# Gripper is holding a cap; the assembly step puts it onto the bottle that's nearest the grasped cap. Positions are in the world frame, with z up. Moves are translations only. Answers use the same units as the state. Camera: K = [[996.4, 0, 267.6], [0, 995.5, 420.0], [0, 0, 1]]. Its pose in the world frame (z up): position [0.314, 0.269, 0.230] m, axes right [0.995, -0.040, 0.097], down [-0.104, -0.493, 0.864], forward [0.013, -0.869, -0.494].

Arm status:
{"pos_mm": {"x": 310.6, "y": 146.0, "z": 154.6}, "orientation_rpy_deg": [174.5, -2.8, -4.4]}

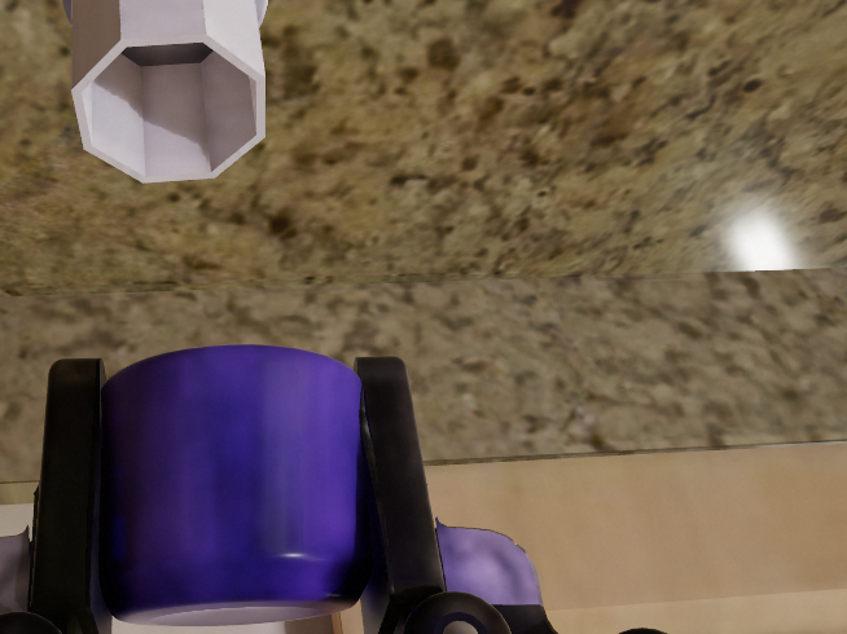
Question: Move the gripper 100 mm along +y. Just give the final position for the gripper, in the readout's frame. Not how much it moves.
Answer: {"x": 310.6, "y": 246.0, "z": 154.6}

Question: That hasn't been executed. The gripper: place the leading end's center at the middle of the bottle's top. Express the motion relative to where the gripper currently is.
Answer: {"x": -5.1, "y": 6.6, "z": -46.6}
